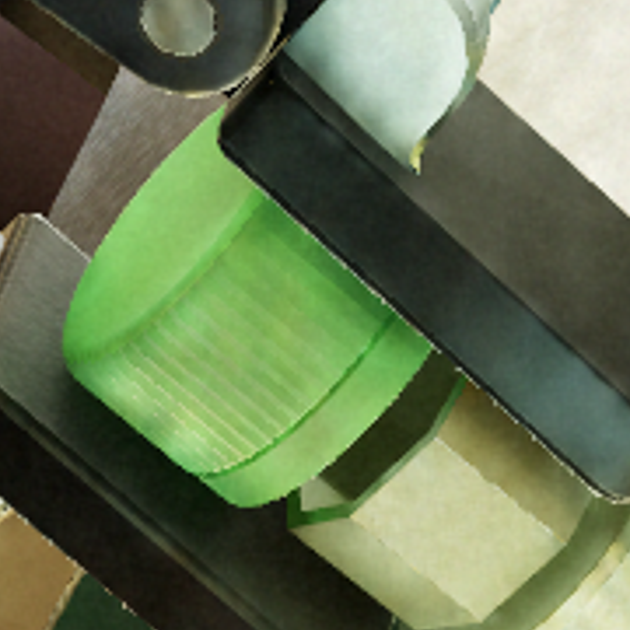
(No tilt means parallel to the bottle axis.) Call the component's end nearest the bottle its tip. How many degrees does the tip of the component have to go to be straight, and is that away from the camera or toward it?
3°, away from the camera
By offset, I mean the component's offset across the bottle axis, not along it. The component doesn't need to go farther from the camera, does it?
No, it doesn't.
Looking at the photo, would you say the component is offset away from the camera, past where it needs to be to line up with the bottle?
Yes
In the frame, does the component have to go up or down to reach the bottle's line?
It has to go down in the frame.
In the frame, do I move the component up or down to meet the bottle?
down
